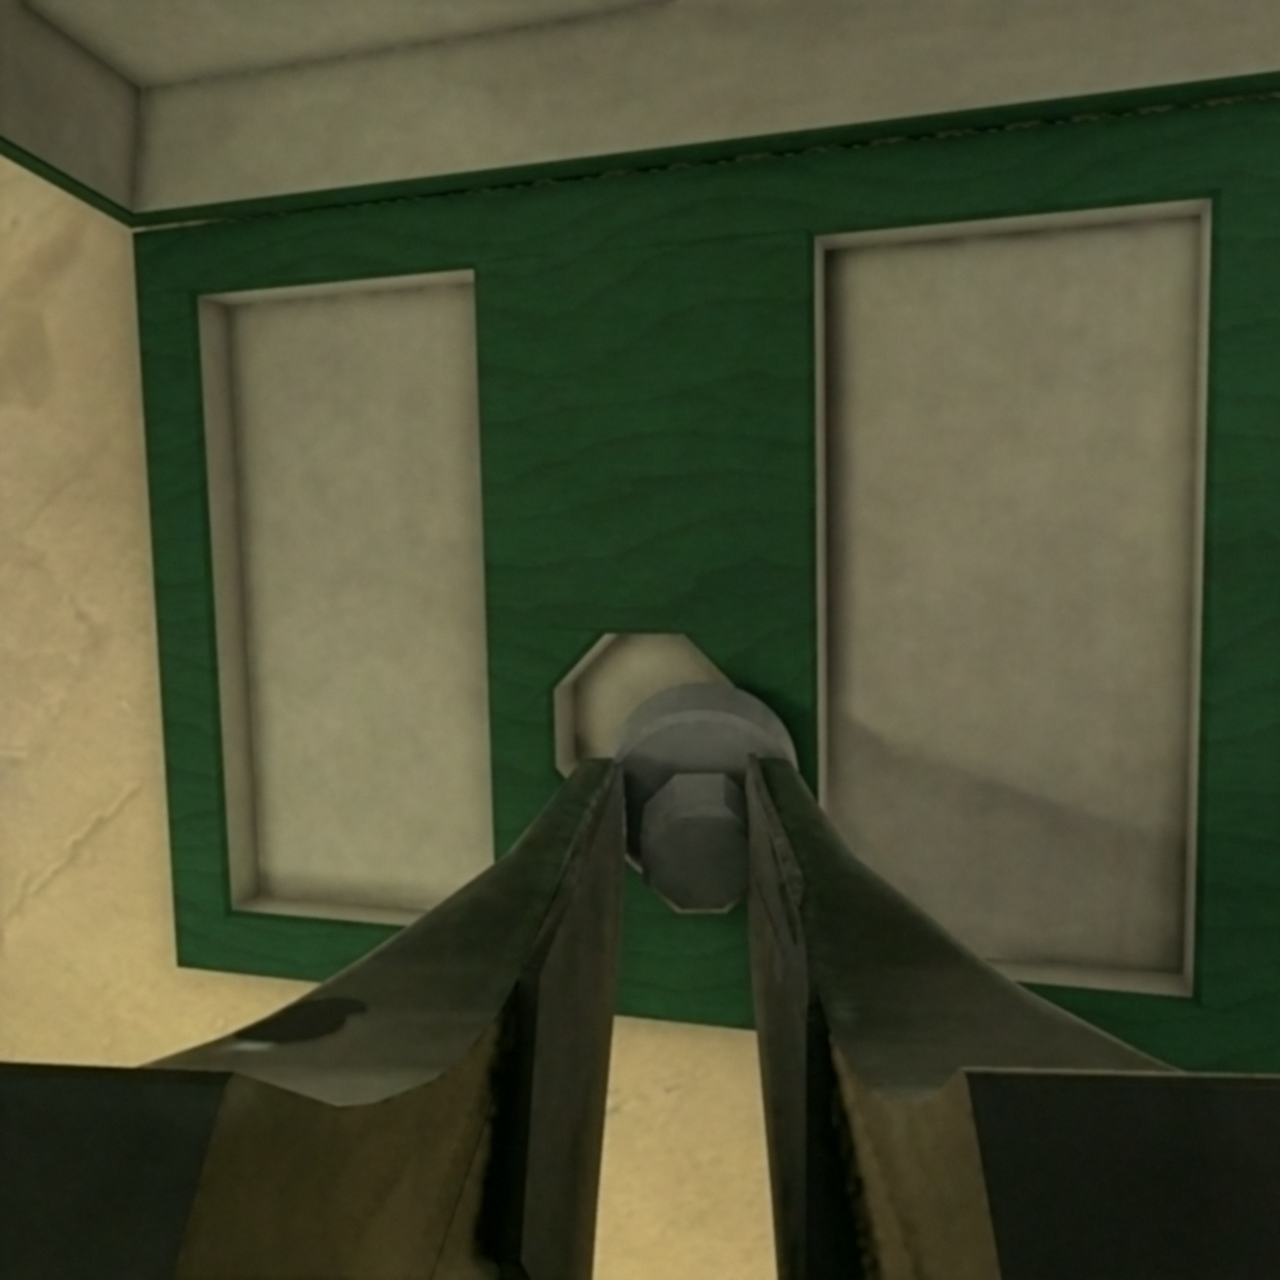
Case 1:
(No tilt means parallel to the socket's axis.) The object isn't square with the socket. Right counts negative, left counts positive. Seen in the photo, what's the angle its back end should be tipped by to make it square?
14°
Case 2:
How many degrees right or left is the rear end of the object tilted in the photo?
14° right.
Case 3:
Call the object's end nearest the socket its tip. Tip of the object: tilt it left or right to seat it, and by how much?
Right by 14°
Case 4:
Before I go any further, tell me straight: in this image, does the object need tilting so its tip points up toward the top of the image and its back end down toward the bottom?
No
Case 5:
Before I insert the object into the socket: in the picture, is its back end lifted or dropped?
Dropped
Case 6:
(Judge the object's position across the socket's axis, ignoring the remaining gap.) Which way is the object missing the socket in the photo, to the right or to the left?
It's missing it to the right.
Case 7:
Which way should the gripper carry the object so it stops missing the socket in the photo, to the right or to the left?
It should carry it to the left.
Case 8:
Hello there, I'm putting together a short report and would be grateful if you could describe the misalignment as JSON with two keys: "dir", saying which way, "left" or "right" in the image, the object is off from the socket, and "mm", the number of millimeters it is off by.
{"dir": "right", "mm": 10.5}
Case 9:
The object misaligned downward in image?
Yes
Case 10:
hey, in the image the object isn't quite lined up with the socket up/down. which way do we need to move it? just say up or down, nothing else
up
